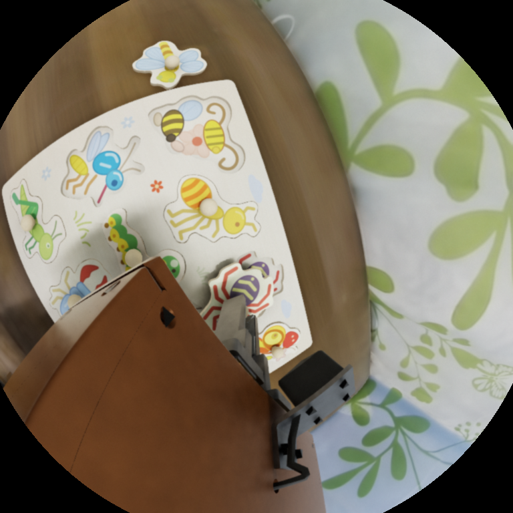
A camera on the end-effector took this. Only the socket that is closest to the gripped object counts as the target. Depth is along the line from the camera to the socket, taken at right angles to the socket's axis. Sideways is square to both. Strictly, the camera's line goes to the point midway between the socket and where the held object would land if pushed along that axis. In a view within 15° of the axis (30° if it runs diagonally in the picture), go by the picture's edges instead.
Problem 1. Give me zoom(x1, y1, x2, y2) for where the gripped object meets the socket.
zoom(110, 210, 300, 400)
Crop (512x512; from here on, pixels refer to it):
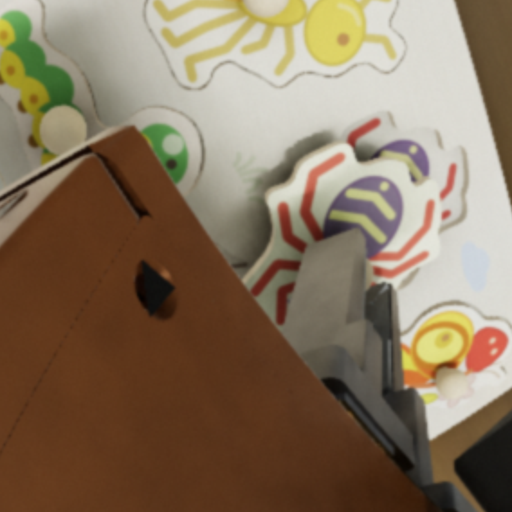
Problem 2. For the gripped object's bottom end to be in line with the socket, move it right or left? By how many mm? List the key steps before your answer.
Leading end at [346, 246], socket at [386, 211]
Gap along the axis ≈ 10.4 mm
Pushed straight in, it lands at [334, 233]
Its miss has a component of 52.0 px left
Scale that way ≈ 3.15 px/mm
Offset = 52.0 / 3.15 = 16.5 mm
=> right, 16.5 mm
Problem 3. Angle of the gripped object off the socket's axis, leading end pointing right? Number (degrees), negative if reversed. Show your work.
Leading end at [346, 246]
10 mm back along its center line: [358, 260]
If it were straight, that would be at [358, 261]
The difference has a component of 0.6 px right
At about 3.55 px/mm, that's 0.6 / 3.55 = 0.2 mm
Its back end leans asin(0.2 / 10) = 1° that way, so its leading end points left
=> -1
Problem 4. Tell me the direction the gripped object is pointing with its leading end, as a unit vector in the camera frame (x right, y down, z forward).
[-0.43, -0.20, 0.88]
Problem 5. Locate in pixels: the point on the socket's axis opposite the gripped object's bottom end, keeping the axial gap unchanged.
[400, 223]
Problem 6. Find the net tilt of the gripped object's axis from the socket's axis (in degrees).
1°
